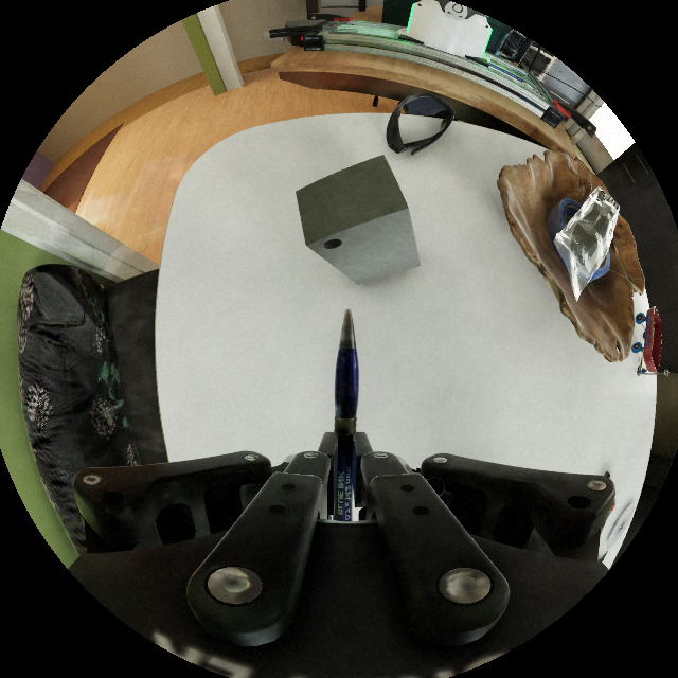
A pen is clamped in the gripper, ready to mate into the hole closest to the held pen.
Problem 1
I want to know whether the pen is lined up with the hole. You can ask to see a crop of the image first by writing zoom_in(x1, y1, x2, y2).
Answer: zoom_in(230, 180, 430, 380)
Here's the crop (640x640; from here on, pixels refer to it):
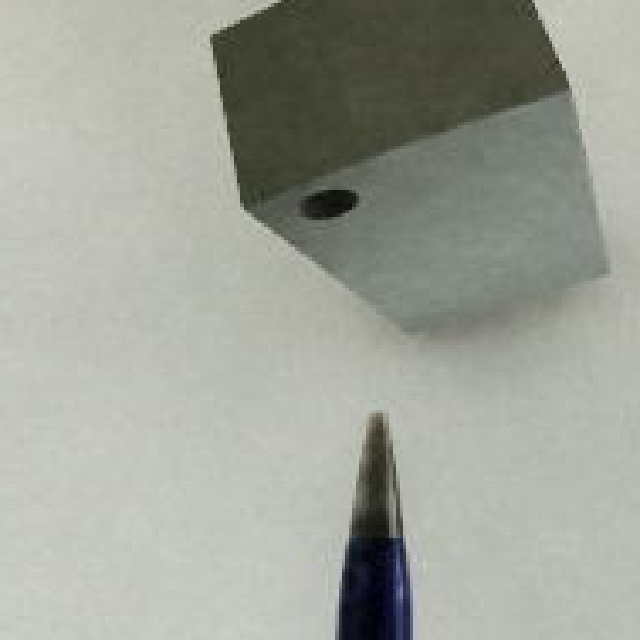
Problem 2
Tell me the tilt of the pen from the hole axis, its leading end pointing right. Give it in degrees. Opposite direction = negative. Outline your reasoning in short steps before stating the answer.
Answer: Leading end at (378, 412)
20 mm back along its center line: (375, 546)
If it were straight, that would be at (407, 542)
The difference has a component of 31.6 px left
At about 6.81 px/mm, that's 31.6 / 6.81 = 4.6 mm
Its rear end leans asin(4.6 / 20) = 13° that way, so its leading end points right
So: 13
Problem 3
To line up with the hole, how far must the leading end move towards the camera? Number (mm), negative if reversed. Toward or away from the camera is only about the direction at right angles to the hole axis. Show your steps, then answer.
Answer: Leading end at (378, 412), hole at (328, 204)
Gap along the axis ≈ 33.0 mm
Pushed straight in, it lands at (333, 221)
Its miss has a component of 17.5 px away from the camera
Scale that way ≈ 2.92 px/mm
Offset = 17.5 / 2.92 = 6.0 mm
So: 6.0
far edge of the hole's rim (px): (331, 218)
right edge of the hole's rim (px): (358, 198)
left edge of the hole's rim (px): (299, 211)
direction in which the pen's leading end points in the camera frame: [0.02, -0.99, 0.11]
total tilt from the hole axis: 13 deg
